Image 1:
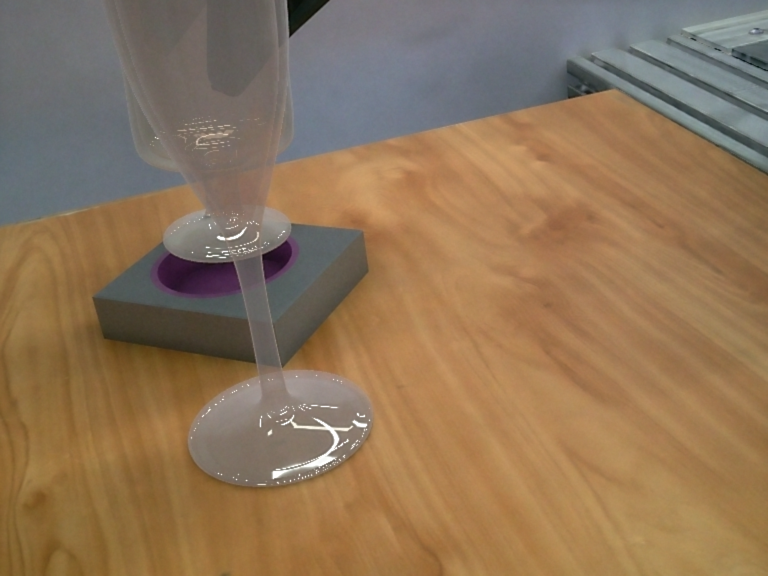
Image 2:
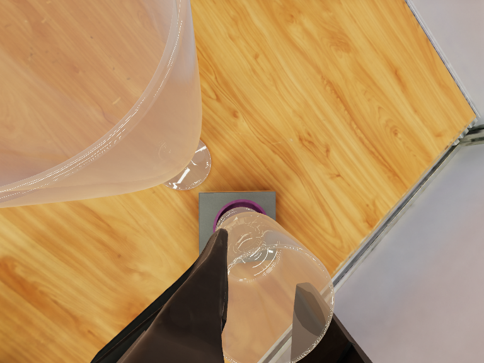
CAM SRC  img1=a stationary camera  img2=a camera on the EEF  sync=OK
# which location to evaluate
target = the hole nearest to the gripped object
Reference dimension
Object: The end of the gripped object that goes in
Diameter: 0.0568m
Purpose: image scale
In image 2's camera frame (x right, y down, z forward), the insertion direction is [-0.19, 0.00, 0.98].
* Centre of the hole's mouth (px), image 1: (224, 260)
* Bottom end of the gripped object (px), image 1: (228, 237)
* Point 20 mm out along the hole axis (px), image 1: (216, 220)
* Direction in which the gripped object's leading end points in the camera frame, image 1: [0.05, 0.89, 0.45]
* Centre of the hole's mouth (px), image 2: (241, 227)
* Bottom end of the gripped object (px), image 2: (240, 231)
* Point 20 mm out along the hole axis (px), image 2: (245, 232)
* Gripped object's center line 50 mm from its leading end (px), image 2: (249, 251)
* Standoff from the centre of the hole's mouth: 11.6 mm
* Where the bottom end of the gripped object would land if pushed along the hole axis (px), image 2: (239, 228)
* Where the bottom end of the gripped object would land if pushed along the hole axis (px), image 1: (232, 259)
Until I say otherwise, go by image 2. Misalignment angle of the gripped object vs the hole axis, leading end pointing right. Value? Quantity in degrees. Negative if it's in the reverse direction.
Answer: 2
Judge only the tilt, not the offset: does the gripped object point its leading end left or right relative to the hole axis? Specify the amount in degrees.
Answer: Right, 2°
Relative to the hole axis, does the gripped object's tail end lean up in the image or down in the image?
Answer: Down
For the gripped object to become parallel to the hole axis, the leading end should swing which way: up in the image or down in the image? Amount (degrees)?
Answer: Down, 4°
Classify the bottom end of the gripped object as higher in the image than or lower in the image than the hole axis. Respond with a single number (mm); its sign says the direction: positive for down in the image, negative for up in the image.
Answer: 1.3
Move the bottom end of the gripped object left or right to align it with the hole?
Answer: Right
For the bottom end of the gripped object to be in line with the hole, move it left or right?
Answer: Right
